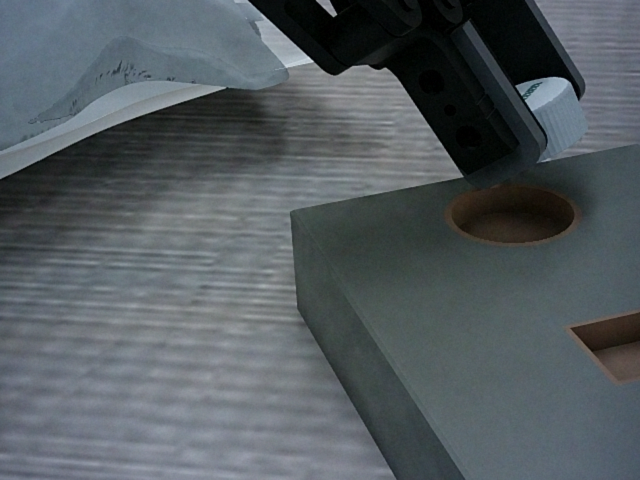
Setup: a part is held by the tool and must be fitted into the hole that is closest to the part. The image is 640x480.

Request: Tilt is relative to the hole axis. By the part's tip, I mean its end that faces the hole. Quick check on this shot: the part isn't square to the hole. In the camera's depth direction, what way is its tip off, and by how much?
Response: Toward the camera, 7°
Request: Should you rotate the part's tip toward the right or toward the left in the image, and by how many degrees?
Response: Toward the left, 21°
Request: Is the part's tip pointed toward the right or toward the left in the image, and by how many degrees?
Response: Toward the right, 21°
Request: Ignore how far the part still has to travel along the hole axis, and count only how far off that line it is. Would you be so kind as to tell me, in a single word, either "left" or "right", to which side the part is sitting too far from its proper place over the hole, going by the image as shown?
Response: right
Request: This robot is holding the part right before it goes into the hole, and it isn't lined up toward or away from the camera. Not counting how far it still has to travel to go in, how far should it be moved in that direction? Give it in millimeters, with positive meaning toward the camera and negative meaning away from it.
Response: +6 mm
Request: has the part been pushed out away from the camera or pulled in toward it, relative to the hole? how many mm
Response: pushed out away from the camera, 6 mm
